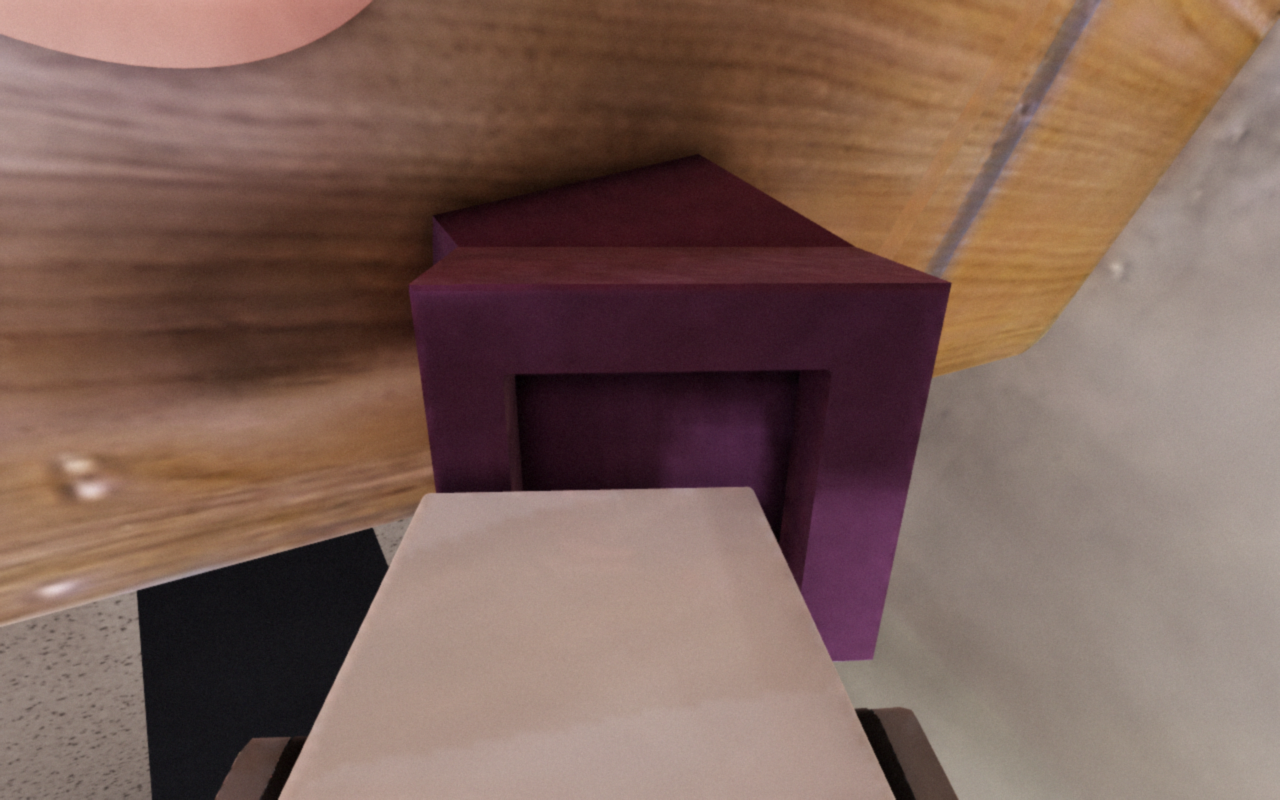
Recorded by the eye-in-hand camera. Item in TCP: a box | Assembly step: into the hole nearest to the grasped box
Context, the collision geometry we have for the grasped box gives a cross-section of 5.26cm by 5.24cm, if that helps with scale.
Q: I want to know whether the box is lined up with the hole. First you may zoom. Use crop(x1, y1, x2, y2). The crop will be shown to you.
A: crop(180, 60, 920, 800)
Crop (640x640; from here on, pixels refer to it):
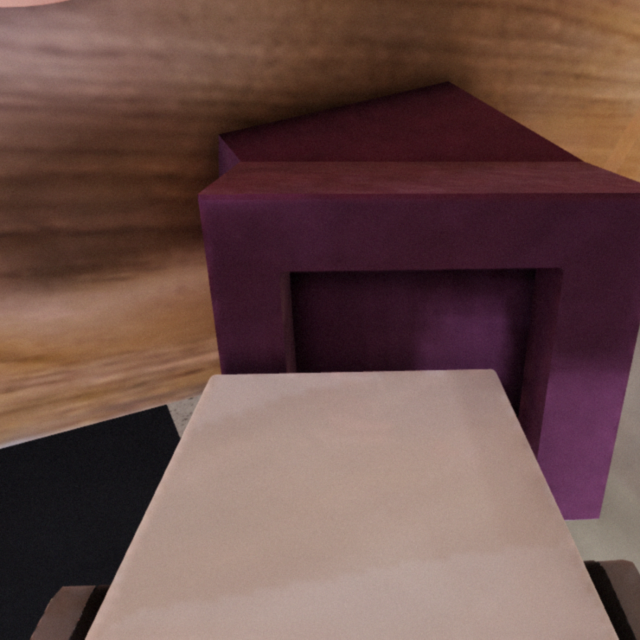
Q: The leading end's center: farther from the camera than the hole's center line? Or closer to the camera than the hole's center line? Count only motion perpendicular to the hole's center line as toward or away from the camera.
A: farther
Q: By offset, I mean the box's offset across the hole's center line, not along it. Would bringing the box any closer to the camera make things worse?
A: No
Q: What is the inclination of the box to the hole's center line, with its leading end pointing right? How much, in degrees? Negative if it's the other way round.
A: 0
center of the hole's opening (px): (420, 392)
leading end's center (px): (357, 481)
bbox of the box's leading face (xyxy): [210, 367, 495, 578]
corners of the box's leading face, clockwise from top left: (210, 372), (495, 367), (474, 567), (238, 578)
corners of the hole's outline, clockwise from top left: (278, 271), (564, 267), (532, 488), (296, 499)
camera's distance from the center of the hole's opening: 11.4 cm
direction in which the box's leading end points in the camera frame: [-0.07, -0.39, 0.92]
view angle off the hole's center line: 34°
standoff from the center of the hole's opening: 10.4 mm
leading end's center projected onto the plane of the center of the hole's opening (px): (357, 447)
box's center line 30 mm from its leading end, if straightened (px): (358, 622)
